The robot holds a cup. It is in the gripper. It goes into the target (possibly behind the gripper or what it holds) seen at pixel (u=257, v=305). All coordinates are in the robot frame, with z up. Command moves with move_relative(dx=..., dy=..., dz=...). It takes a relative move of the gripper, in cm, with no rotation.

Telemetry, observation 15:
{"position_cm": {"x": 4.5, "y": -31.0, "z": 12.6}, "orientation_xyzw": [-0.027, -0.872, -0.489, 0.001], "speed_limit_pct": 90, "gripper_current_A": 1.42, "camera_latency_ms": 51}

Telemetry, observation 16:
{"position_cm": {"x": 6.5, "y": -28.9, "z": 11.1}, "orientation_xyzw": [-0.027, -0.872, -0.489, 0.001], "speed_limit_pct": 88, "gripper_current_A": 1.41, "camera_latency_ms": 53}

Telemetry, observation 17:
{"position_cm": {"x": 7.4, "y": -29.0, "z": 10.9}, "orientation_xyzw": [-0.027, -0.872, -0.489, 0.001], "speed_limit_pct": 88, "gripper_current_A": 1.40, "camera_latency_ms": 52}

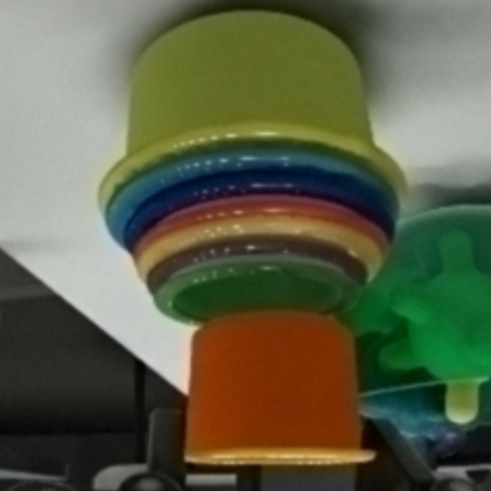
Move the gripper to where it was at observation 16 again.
move_relative(dx=-0.9, dy=0.1, dz=0.2)
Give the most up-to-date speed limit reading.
88%
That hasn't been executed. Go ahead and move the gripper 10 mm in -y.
move_relative(dx=0.0, dy=-1.0, dz=0.0)
